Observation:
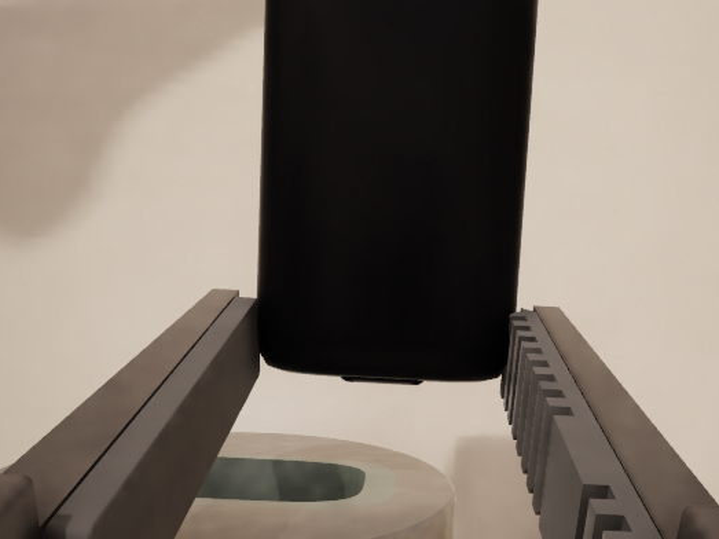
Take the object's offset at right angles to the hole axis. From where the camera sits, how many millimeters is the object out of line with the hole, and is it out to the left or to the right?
21 mm, to the right
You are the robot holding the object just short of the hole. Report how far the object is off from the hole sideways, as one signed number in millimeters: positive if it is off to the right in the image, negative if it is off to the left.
+21 mm
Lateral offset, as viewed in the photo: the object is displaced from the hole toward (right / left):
Right
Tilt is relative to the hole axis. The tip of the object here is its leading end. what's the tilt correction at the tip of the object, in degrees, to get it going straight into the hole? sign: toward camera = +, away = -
+4°
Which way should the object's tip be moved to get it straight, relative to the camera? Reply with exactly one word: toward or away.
toward
